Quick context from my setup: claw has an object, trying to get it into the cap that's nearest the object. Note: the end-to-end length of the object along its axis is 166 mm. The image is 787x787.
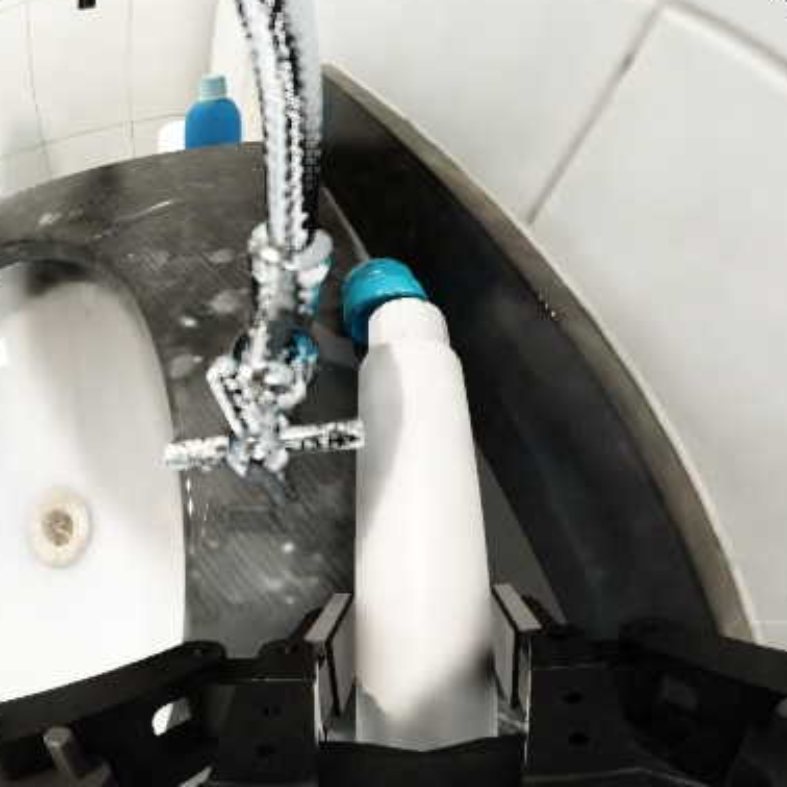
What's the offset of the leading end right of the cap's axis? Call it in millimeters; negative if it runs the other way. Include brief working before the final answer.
Leading end at (407, 326), cap at (389, 322)
Gap along the axis ≈ 7.5 mm
Pushed straight in, it lands at (402, 313)
Its miss has a component of 14.5 px right
Scale that way ≈ 2.25 px/mm
Offset = 14.5 / 2.25 = 6.4 mm
So: 6.4
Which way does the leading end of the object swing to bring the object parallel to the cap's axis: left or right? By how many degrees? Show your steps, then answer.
Leading end at (407, 326)
50 mm back along its center line: (413, 428)
If it were straight, that would be at (442, 430)
The difference has a component of 26.4 px left
At about 2.75 px/mm, that's 26.4 / 2.75 = 9.6 mm
Its rear end leans asin(9.6 / 50) = 11° that way, so its leading end points right
So: Left, 11°
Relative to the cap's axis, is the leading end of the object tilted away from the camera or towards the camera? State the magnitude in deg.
Away, 9°
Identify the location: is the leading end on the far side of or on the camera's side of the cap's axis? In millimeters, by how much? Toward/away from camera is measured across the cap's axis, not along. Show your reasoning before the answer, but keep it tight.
Leading end at (407, 326), cap at (389, 322)
Gap along the axis ≈ 7.5 mm
Pushed straight in, it lands at (402, 313)
Its miss has a component of 3.9 px towards the camera
Scale that way ≈ 1.37 px/mm
Offset = 3.9 / 1.37 = 2.8 mm
So: Camera's side, 2.8 mm
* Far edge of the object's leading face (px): (413, 351)
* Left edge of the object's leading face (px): (369, 333)
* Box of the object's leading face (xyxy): [368, 298, 445, 351]
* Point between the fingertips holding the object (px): (423, 626)
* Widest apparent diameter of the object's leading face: 77 px
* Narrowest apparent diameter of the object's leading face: 53 px
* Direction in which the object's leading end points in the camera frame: [-0.02, -0.84, 0.55]
